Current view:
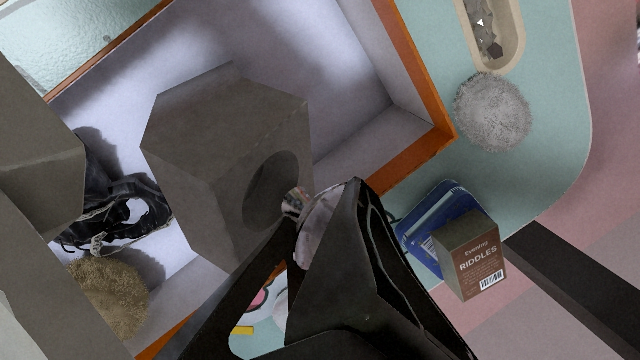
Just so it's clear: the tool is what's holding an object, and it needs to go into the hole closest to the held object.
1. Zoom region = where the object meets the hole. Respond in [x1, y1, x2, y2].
[220, 100, 370, 250]
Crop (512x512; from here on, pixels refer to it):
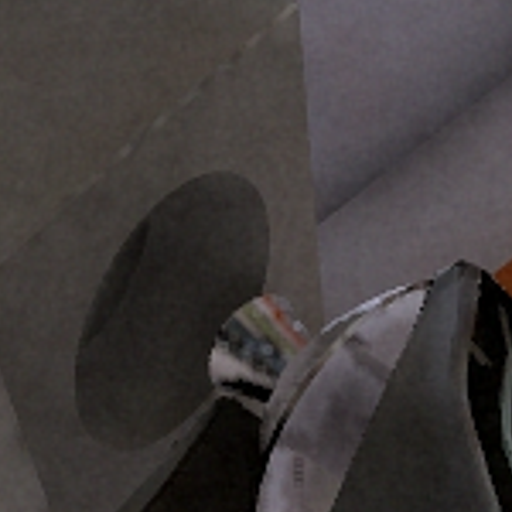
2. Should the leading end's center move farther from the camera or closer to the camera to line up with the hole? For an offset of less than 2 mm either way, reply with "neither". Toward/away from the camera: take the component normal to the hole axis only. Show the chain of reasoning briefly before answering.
Leading end at [246, 340], hole at [180, 313]
Gap along the axis ≈ 9.3 mm
Pushed straight in, it lands at [184, 309]
Its miss has a component of 2.2 px farther from the camera
Scale that way ≈ 4.23 px/mm
Offset = 2.2 / 4.23 = 0.5 mm
Answer: neither
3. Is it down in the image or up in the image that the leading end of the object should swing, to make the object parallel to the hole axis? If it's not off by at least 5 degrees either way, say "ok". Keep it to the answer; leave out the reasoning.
Down
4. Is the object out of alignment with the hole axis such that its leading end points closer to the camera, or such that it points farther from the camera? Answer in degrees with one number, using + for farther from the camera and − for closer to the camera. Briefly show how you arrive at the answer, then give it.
Leading end at [246, 340]
10 mm back along its center line: [306, 382]
If it were straight, that would be at [317, 375]
The difference has a component of 5.1 px closer to the camera
At about 3.56 px/mm, that's 5.1 / 3.56 = 1.4 mm
Its tail end leans asin(1.4 / 10) = 8° that way, so its leading end points farther from the camera
Answer: 8
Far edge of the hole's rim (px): [242, 344]
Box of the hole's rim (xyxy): [74, 171, 269, 451]
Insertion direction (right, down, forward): [-0.83, -0.37, 0.41]
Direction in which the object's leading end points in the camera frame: [-0.71, -0.44, 0.55]
